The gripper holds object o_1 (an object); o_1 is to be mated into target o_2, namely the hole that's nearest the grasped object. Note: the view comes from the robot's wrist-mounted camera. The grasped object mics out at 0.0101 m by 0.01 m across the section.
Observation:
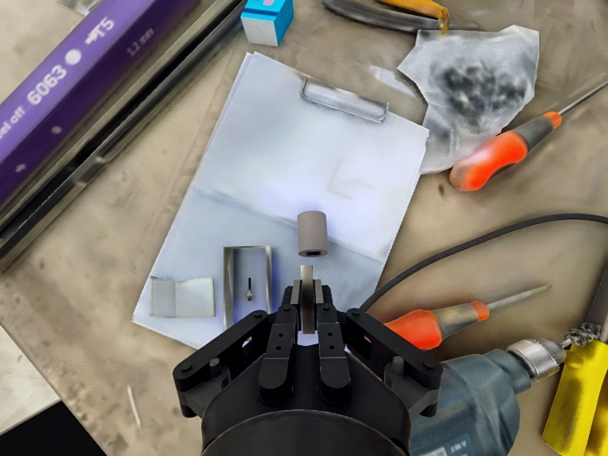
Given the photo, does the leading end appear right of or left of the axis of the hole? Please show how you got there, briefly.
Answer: Leading end at [307, 266], hole at [313, 253]
Gap along the axis ≈ 11.0 mm
Pushed straight in, it lands at [306, 254]
Its miss has a component of 6.7 px left
Scale that way ≈ 1.13 px/mm
Offset = 6.7 / 1.13 = 5.9 mm
=> left
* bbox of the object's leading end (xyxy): [300, 264, 313, 267]
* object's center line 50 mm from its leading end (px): [309, 328]
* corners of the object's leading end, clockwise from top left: [300, 265], [312, 264], [313, 267], [301, 267]
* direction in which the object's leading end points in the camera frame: [-0.03, -0.93, 0.36]
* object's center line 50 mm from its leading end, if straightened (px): [309, 328]
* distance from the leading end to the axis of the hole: 6.0 mm
